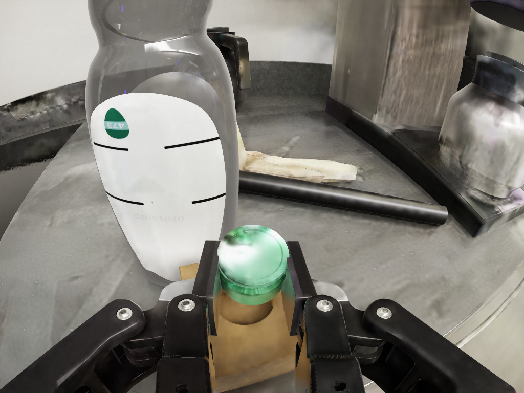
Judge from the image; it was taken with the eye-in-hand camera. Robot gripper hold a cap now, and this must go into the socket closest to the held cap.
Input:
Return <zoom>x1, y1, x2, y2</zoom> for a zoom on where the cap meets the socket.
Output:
<zoom>160, 210, 330, 380</zoom>
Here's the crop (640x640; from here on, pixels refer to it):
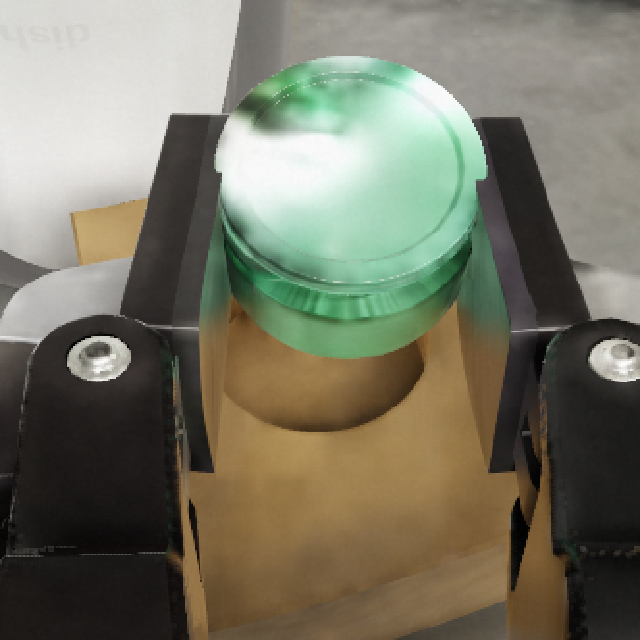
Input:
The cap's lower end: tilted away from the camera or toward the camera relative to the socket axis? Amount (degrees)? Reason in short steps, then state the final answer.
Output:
Lower end at (344, 245)
10 mm back along its center line: (346, 206)
If it were straight, that would be at (345, 194)
The difference has a component of 11.1 px toward the camera
At about 6.59 px/mm, that's 11.1 / 6.59 = 1.7 mm
Its rear end leans asin(1.7 / 10) = 10° that way, so its lower end points away from the camera
So: away, 10°
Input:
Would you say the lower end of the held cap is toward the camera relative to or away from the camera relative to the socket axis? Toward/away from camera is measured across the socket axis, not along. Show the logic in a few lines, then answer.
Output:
Lower end at (344, 245), socket at (316, 332)
Gap along the axis ≈ 24.6 mm
Pushed straight in, it lands at (343, 346)
Its miss has a component of 14.6 px toward the camera
Scale that way ≈ 5.8 px/mm
Offset = 14.6 / 5.8 = 2.5 mm
So: toward
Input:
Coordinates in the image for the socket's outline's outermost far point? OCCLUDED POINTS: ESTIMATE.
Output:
(317, 243)
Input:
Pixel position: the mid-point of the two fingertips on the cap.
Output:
(345, 183)
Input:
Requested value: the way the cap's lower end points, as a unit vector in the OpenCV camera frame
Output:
[-0.05, 0.70, 0.71]
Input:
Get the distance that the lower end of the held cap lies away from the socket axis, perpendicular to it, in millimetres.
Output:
4.6 mm
